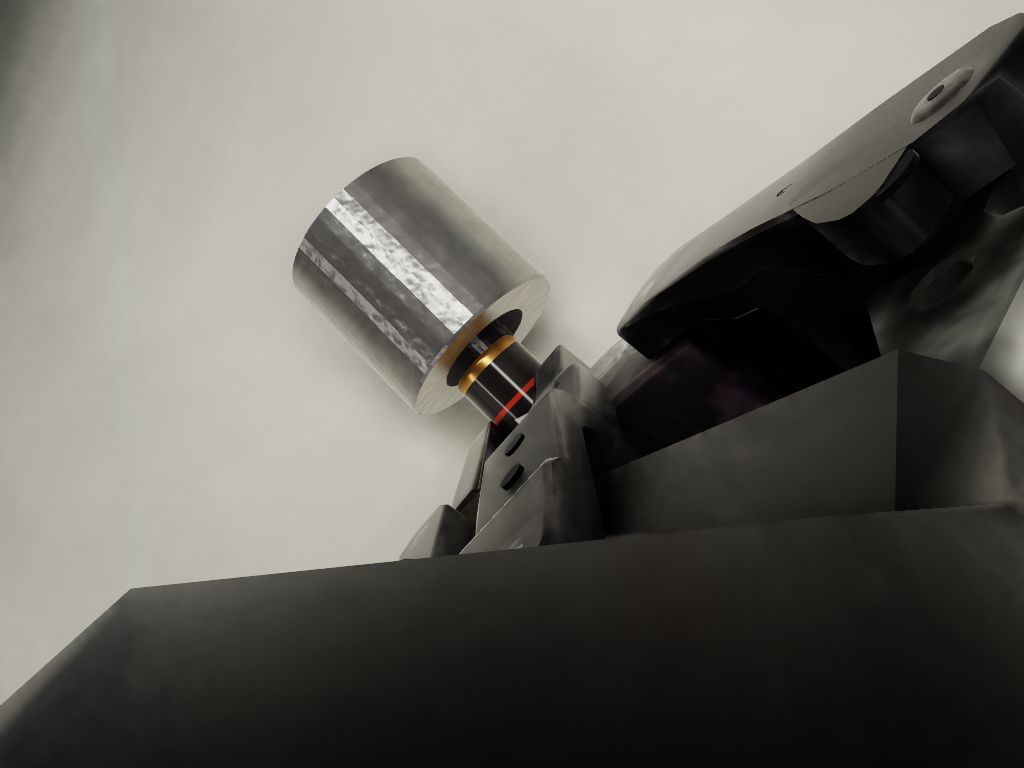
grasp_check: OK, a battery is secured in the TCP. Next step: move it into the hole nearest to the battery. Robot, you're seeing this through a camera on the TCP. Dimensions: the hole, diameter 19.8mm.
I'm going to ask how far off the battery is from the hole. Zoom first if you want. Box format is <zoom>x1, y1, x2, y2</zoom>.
<zoom>420, 310, 580, 470</zoom>
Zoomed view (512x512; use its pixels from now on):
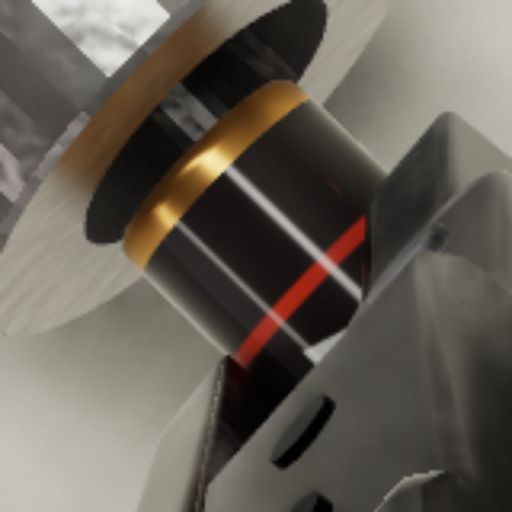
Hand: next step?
Tilt the battery's back end 7 deg closer to the camera, pivoting on its leading end. Shift the battery 2 mm farther from the camera. Then guide it straight in.
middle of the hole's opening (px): [207, 122]
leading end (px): [199, 159]
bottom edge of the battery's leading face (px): [113, 248]
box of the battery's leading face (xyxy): [113, 70, 285, 247]
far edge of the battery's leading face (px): [211, 170]
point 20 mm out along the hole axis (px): [451, 361]
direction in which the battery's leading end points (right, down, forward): [-0.71, -0.69, 0.10]
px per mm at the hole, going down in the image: 17.2
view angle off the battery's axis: 82 deg
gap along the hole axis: 2 mm
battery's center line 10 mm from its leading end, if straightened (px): [321, 279]
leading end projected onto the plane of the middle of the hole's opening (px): [179, 138]
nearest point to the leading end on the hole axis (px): [228, 143]
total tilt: 7 deg
